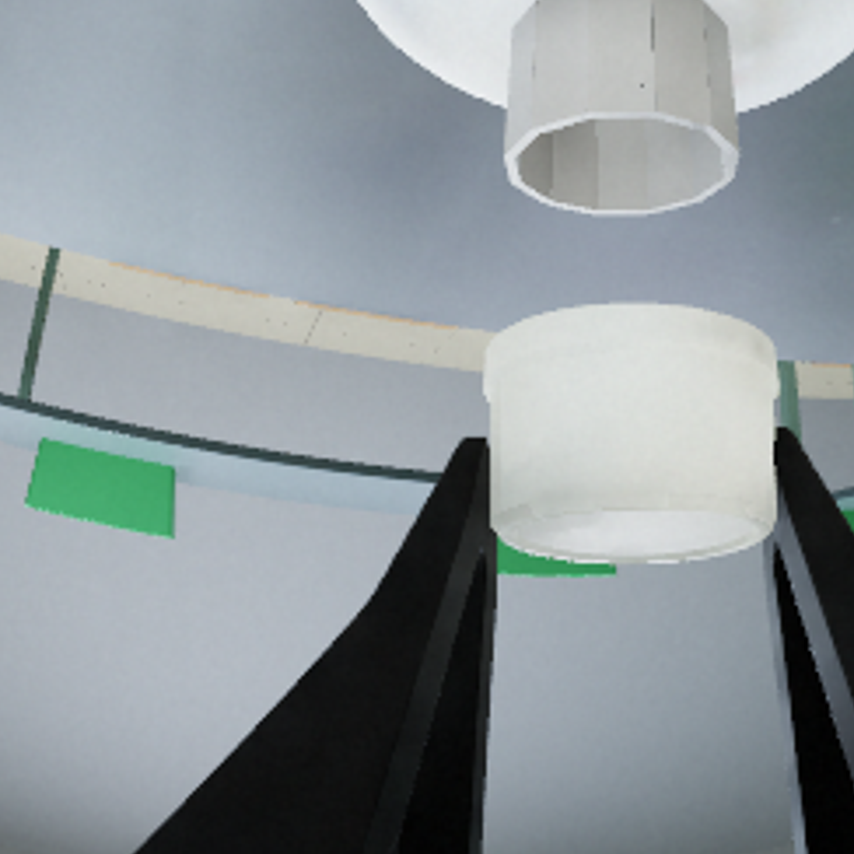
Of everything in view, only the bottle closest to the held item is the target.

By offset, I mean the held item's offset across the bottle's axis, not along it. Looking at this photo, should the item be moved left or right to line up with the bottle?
It should be moved left.
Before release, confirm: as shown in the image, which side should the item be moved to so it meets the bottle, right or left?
Left
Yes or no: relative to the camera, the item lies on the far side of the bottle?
Yes
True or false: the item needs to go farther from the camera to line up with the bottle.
False
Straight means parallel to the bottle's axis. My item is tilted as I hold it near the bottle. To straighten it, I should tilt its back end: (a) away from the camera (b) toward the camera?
a
